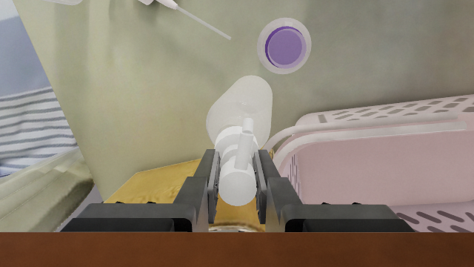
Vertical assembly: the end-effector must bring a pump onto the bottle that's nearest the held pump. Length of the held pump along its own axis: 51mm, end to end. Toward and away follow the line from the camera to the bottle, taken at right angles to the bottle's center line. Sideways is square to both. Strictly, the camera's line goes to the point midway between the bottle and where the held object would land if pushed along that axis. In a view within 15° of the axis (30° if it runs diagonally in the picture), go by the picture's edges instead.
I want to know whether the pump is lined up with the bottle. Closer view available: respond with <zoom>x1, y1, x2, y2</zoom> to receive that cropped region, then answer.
<zoom>150, 110, 280, 240</zoom>
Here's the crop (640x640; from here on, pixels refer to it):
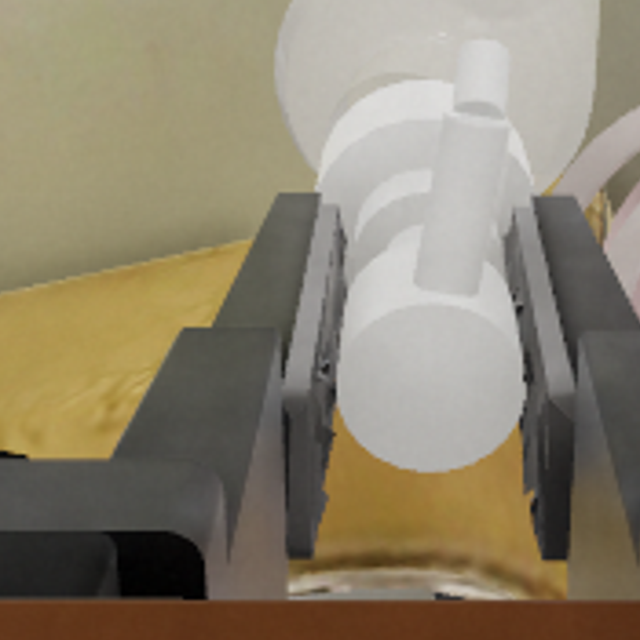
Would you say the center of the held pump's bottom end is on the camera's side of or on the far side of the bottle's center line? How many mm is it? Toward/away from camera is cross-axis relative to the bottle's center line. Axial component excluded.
Far side, 0.9 mm
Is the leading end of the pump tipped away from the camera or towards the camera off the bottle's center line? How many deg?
Away, 7 degrees
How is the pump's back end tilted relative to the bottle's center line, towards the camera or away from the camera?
Towards
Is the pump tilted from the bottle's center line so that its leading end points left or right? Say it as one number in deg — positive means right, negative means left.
-7
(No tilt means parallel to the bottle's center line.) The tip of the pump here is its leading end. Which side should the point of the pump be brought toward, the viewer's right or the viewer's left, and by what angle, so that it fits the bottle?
The viewer's right, 7°
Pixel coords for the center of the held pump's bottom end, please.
[424, 179]
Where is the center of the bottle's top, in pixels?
[418, 110]
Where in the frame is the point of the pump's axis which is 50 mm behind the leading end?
[437, 367]
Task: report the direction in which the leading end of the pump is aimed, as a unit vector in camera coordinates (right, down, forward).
[-0.02, -0.26, 0.96]
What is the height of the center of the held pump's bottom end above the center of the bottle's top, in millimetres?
18.2 mm
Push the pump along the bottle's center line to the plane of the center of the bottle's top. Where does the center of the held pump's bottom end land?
[443, 128]
